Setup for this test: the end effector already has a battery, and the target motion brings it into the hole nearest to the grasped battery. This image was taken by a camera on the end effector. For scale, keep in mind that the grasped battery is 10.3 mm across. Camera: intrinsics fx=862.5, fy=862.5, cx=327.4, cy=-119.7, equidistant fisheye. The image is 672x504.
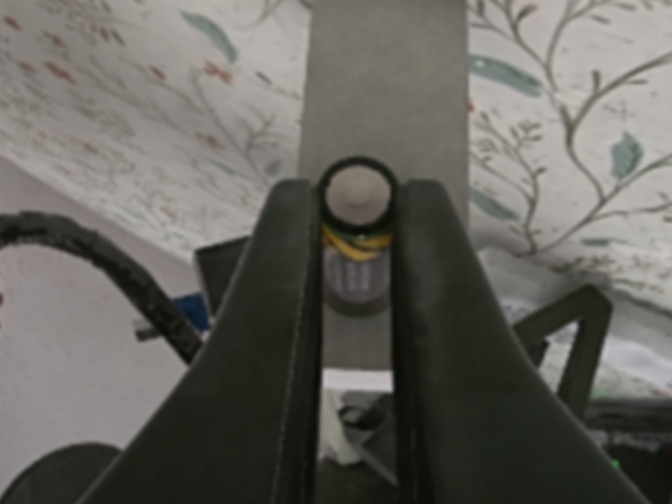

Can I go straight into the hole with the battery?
Yes. It's lined up and straight, so guide it straight in.

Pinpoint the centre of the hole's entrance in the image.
[359, 274]

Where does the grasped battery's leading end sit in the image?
[358, 273]

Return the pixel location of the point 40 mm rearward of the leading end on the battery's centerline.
[358, 202]

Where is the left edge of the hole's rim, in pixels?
[313, 275]

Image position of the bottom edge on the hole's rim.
[359, 318]

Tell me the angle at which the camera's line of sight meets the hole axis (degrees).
12 degrees

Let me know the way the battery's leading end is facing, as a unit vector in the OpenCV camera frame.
[0.03, 0.62, 0.78]

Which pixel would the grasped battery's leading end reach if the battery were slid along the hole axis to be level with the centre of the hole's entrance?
[358, 283]
